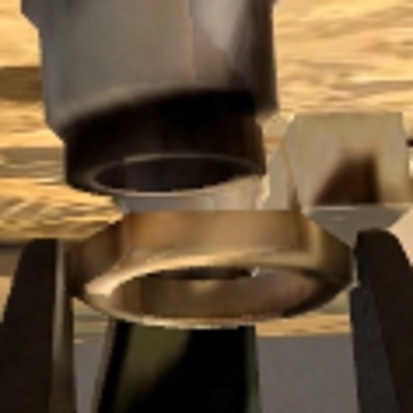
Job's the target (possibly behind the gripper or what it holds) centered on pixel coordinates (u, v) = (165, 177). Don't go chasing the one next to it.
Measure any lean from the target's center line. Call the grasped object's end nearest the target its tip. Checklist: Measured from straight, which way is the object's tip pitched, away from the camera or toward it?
The tip is pitched 7° away from the camera.
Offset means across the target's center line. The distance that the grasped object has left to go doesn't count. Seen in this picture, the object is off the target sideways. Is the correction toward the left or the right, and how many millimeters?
Toward the left, 3.6 mm
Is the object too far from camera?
No
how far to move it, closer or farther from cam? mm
farther, 4.7 mm
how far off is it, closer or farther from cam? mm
closer, 4.7 mm
